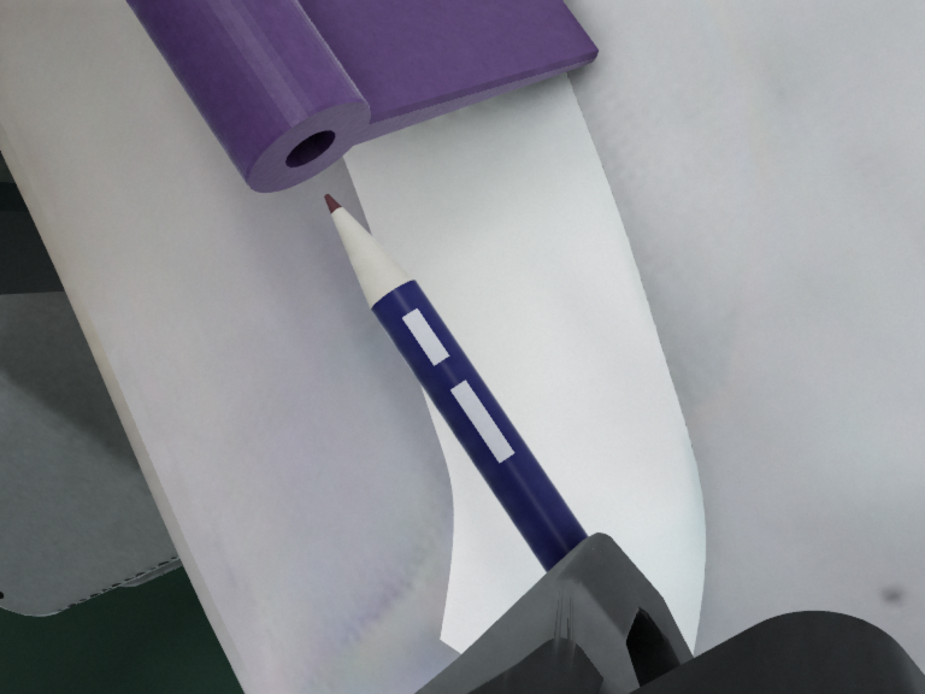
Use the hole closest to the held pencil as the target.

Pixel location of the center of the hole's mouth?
(310, 149)
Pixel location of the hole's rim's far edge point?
(316, 158)
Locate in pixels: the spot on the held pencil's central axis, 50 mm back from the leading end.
(521, 485)
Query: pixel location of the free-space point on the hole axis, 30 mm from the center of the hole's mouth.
(420, 312)
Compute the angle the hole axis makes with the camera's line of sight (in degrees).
69°
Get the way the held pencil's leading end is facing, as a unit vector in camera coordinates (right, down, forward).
[-0.56, -0.82, 0.10]
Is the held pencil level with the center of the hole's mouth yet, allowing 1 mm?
no
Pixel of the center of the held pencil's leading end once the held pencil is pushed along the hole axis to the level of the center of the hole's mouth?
(292, 145)
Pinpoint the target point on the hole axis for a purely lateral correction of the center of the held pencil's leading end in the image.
(342, 196)
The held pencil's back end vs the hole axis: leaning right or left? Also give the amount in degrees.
0°
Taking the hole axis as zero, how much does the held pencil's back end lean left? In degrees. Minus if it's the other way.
0
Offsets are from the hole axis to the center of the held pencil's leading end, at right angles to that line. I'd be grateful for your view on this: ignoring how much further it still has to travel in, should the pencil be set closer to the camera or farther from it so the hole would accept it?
farther
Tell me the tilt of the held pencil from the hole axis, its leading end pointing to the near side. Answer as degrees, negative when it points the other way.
+2
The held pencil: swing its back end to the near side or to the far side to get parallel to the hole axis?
near side
